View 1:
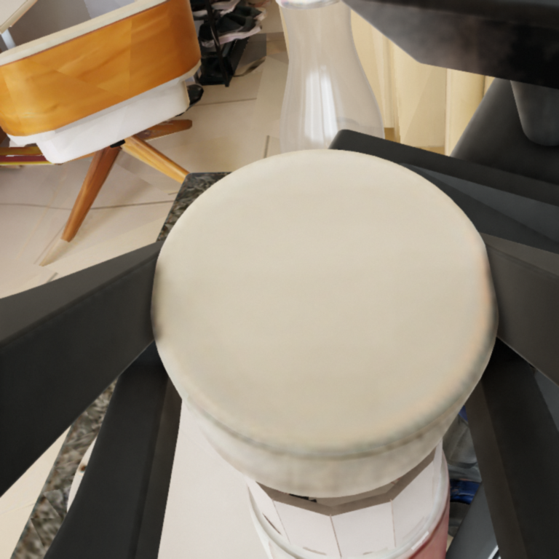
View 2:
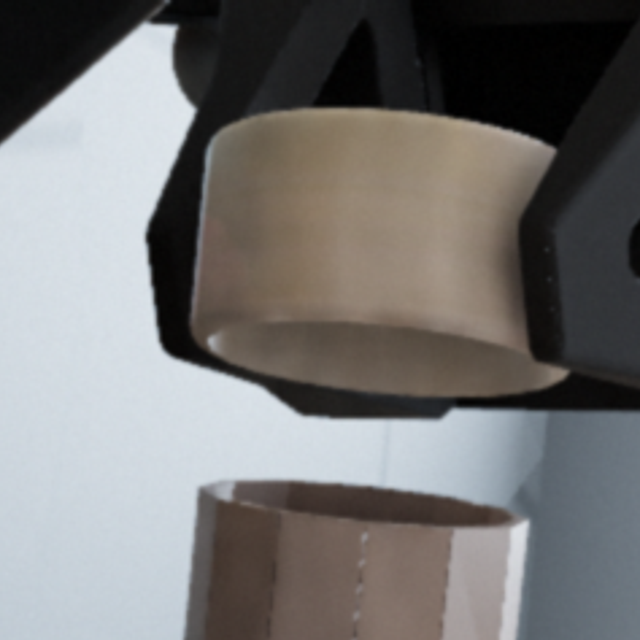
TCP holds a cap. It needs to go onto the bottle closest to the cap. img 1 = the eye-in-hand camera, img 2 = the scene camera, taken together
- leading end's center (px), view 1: (320, 354)
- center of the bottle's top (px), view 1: (333, 409)
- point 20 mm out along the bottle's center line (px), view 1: (319, 331)
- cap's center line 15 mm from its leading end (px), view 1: (321, 307)
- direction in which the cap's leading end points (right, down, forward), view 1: [0.05, 0.49, 0.87]
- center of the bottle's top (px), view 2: (364, 501)
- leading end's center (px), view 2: (380, 361)
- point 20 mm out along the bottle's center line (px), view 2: (381, 310)
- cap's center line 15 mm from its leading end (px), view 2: (393, 220)
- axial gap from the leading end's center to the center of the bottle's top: 14.7 mm
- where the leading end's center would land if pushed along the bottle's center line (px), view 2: (367, 502)
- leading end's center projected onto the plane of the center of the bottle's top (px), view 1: (330, 409)
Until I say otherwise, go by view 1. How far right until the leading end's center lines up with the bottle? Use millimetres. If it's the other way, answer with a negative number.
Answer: 0.4
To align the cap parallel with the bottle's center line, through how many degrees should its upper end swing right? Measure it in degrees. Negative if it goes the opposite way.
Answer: -4
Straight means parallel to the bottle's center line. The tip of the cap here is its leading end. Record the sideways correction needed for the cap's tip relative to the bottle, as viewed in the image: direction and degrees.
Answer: Right, 4°
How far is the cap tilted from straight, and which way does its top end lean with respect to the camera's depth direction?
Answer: 14 degrees, top end toward the camera
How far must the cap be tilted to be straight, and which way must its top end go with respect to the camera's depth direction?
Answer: 14 degrees, top end away from the camera
